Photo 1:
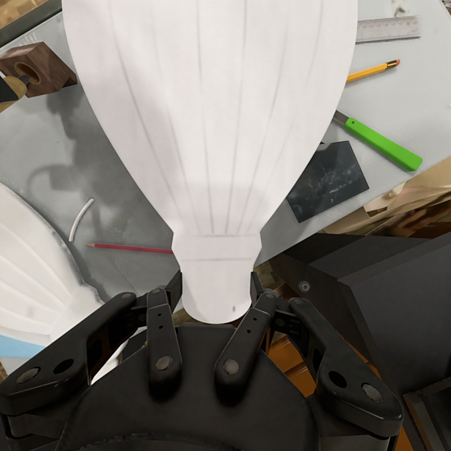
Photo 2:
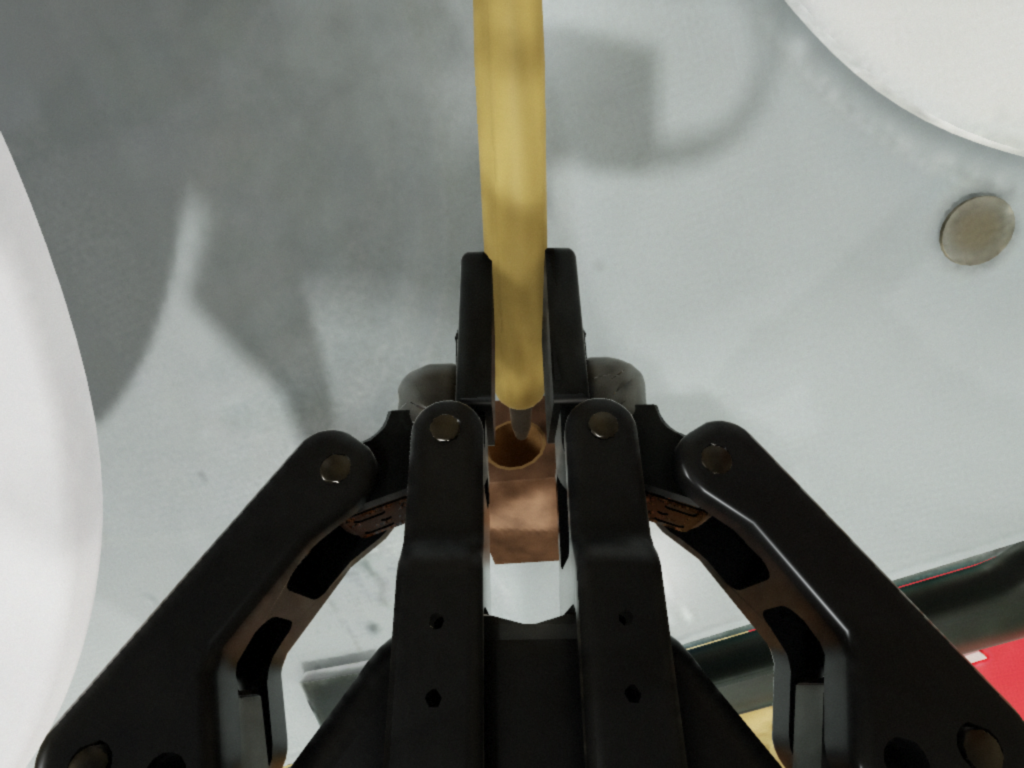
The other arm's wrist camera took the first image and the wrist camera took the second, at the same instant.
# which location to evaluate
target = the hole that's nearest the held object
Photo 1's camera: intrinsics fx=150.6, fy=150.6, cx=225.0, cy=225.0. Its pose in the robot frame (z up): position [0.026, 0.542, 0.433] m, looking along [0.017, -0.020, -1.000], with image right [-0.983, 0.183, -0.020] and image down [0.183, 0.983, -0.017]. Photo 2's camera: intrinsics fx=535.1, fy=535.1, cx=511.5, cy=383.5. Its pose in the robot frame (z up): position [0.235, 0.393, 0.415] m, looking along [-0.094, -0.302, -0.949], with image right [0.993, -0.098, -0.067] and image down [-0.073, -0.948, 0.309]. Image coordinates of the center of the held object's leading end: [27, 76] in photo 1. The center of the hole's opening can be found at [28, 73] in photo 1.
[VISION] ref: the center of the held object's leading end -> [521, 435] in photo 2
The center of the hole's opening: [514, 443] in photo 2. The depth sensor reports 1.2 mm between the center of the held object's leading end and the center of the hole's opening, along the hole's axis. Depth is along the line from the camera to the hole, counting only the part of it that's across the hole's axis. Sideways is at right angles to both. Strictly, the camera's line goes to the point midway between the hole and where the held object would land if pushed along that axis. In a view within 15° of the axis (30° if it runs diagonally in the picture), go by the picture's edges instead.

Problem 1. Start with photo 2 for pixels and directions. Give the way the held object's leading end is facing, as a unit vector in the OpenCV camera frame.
[0.03, 0.70, 0.71]
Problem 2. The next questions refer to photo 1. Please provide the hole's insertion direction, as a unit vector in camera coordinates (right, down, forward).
[-0.21, -0.86, 0.47]
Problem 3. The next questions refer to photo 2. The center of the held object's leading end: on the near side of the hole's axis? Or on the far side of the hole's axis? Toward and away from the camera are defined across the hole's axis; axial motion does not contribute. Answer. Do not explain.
Far side
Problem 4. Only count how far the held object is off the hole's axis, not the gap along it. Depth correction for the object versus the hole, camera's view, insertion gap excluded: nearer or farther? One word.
nearer
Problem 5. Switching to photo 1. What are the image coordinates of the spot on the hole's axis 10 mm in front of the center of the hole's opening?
[24, 77]
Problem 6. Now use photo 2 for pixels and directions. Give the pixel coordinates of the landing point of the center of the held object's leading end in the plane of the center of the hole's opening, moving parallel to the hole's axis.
[522, 438]
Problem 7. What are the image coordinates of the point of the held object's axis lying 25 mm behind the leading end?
[519, 376]
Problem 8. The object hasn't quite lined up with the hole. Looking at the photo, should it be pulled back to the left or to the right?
It should be pulled back to the left.
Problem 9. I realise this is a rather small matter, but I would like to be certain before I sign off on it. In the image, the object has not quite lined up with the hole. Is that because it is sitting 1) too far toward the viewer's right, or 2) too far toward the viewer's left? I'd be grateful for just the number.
1
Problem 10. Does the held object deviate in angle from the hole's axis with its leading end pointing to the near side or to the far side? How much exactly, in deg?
2° to the far side
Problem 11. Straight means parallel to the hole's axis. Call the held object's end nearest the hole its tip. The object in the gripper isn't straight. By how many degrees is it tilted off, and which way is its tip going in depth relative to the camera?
2°, tip away from the camera
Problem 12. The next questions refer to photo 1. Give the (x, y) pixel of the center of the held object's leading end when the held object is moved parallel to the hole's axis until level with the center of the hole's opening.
[28, 76]
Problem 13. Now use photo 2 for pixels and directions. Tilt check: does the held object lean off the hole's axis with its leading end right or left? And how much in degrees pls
8° left
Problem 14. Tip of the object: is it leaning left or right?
Left.
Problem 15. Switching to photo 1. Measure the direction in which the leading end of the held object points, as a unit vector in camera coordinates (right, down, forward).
[-0.07, -0.88, 0.47]
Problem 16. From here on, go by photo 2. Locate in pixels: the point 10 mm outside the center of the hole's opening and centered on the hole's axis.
[508, 422]
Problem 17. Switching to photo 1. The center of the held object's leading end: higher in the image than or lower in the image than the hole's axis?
Lower
